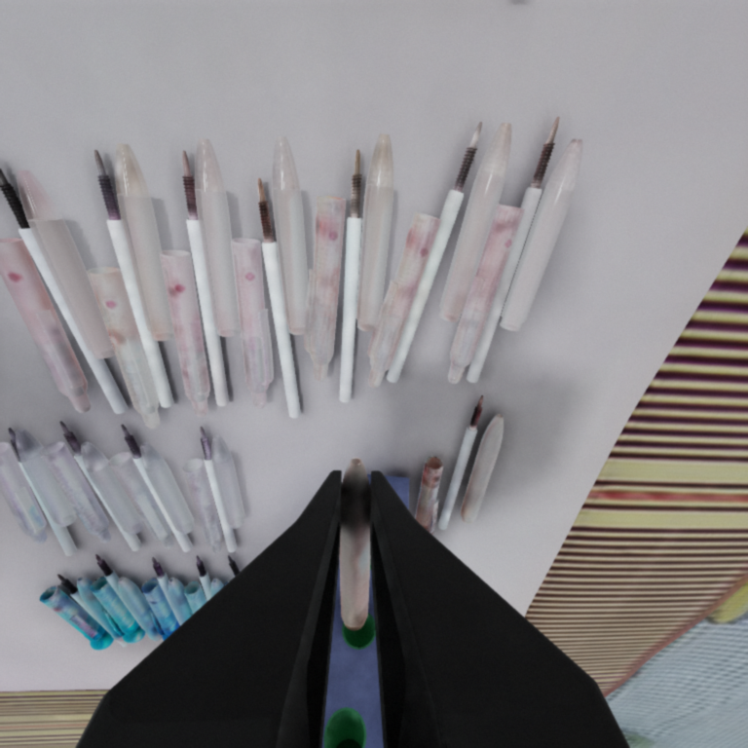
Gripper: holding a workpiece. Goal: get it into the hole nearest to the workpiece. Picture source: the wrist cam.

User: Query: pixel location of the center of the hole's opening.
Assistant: [359, 628]
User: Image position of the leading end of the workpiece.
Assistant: [354, 618]
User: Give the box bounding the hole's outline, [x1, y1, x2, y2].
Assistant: [343, 611, 374, 647]
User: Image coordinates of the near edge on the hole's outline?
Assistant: [360, 647]
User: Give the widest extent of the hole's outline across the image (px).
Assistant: 36 px
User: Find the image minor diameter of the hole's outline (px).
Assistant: 31 px
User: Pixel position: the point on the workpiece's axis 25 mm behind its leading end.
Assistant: [354, 583]
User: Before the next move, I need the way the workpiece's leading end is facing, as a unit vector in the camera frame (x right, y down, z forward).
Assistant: [-0.03, 0.87, 0.49]
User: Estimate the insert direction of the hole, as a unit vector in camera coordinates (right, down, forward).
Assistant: [-0.01, 0.86, 0.52]
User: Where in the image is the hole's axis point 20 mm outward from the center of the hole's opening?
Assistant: [358, 603]
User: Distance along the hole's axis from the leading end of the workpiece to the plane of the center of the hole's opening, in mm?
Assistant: 1.8 mm
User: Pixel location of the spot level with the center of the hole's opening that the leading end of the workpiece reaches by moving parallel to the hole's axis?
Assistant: [354, 620]
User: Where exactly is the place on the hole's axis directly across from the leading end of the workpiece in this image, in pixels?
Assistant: [359, 626]
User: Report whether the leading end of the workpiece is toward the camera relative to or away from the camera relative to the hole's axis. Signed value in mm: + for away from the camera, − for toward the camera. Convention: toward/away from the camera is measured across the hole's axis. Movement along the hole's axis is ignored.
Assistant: +3.2
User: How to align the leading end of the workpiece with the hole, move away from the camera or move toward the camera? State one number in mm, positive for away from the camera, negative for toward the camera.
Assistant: -3.2
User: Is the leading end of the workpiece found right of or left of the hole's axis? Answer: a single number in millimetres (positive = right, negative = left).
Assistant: -1.8
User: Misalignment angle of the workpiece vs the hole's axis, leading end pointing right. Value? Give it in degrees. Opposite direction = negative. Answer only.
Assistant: -1.5
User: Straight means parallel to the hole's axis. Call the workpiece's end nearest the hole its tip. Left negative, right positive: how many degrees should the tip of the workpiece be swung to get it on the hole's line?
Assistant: 1.5°
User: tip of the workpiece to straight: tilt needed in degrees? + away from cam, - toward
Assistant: +1.9°
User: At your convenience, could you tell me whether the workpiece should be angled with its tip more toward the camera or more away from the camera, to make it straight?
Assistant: Away
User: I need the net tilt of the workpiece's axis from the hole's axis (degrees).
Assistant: 2.4°
